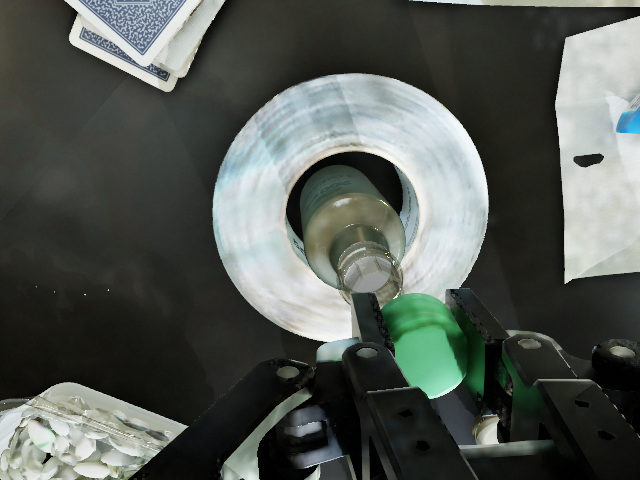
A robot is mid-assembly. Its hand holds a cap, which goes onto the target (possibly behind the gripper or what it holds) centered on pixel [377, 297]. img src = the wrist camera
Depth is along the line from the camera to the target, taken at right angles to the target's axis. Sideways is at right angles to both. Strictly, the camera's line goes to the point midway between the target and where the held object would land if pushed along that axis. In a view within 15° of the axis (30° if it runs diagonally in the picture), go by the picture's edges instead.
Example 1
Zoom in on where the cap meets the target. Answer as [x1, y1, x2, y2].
[310, 240, 470, 400]
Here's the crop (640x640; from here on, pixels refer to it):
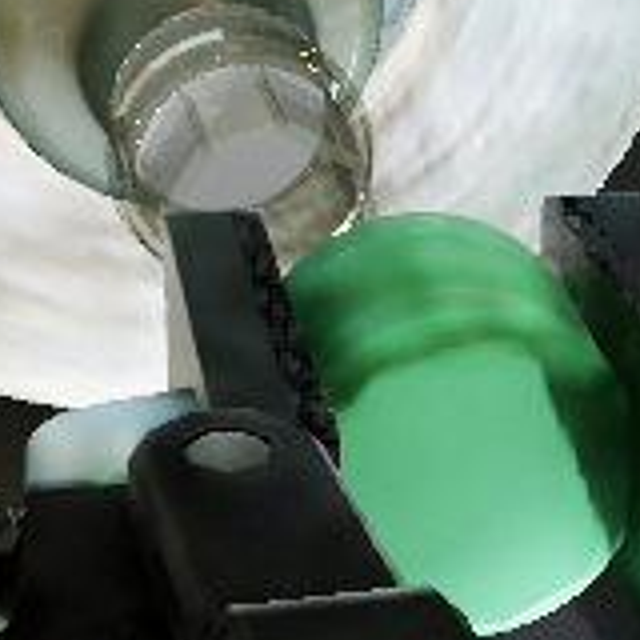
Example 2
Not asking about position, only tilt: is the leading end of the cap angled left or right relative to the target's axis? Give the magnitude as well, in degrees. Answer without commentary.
1.9 degrees right
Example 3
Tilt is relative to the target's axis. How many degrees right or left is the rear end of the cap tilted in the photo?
1.9° left.
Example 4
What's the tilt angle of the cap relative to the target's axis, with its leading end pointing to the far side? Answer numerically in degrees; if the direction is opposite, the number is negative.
-2.6
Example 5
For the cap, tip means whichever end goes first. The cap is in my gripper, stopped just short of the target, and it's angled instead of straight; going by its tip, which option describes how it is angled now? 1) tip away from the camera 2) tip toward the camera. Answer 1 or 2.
2
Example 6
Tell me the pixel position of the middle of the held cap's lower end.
[411, 359]
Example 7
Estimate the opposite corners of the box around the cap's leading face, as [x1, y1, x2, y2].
[247, 210, 574, 501]
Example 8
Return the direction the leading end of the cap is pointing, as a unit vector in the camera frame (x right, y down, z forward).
[-0.05, -0.33, 0.94]
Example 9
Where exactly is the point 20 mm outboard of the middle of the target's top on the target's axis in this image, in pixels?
[310, 325]
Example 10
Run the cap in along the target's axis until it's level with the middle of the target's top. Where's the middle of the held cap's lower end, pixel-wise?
[343, 225]
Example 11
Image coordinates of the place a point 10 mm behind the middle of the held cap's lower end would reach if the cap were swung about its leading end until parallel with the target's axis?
[441, 420]
